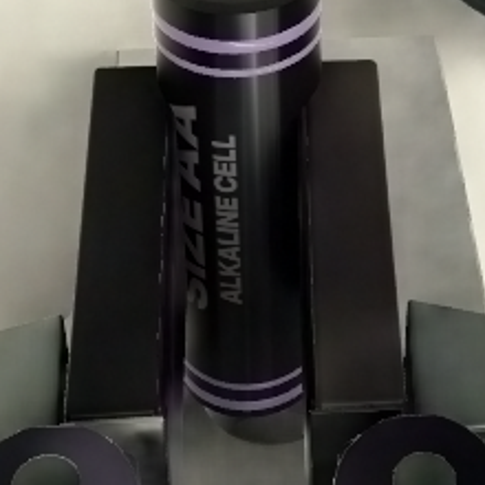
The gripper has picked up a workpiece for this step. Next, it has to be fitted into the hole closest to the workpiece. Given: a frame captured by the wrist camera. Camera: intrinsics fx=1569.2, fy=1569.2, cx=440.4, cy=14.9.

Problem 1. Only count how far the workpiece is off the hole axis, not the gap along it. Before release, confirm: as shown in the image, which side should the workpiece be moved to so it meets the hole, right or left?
Right
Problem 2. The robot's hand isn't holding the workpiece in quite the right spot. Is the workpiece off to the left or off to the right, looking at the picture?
It's off to the left.
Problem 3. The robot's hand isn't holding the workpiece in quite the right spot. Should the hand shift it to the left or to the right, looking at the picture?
It should shift it to the right.
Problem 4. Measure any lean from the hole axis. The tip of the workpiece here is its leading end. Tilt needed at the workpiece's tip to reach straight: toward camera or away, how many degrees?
Away, 6°
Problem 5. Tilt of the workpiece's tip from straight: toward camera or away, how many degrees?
Toward, 6°
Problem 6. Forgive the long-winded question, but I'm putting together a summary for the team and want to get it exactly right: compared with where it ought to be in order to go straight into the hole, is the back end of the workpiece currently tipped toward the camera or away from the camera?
Away
